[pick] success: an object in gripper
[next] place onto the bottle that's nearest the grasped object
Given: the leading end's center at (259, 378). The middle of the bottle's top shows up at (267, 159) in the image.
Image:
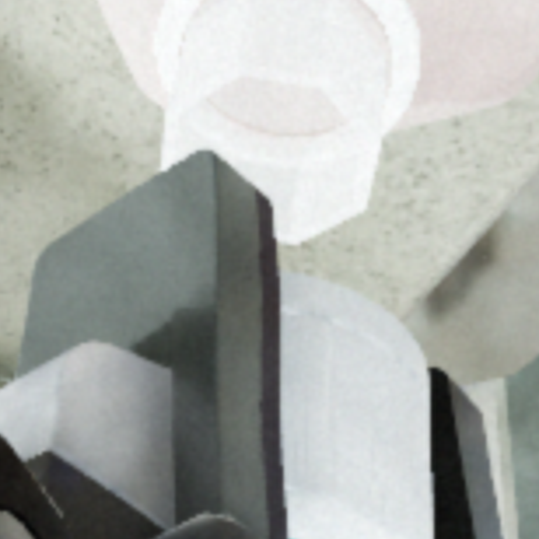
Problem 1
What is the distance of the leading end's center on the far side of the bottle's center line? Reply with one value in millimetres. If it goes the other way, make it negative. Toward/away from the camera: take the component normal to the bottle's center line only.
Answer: 3.5

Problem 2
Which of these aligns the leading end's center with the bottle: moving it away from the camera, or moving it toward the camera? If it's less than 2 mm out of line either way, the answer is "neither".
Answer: Toward

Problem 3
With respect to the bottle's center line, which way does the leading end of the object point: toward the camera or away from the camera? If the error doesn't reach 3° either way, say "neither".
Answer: Toward

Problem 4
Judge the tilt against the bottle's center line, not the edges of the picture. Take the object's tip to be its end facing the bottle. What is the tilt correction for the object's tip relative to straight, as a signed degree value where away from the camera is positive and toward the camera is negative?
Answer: +5°

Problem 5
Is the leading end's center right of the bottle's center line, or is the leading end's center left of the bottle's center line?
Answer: Right
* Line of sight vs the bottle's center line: 38°
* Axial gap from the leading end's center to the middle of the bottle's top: 29.0 mm
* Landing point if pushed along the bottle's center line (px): (283, 186)
